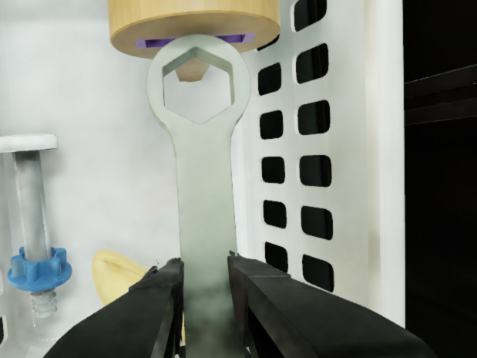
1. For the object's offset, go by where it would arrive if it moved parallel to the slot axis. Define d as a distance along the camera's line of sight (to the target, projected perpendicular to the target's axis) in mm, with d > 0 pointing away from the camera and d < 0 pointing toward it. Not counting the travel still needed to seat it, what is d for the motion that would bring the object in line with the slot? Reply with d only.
13
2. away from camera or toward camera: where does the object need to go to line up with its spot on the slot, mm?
away from camera, 13 mm
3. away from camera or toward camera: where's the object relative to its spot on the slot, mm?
toward camera, 13 mm
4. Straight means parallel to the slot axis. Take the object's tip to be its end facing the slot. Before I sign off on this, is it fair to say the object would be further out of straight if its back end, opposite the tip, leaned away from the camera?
No
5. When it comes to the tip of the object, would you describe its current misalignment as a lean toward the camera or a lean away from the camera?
Away
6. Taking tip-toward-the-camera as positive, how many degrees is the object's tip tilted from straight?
-11 degrees
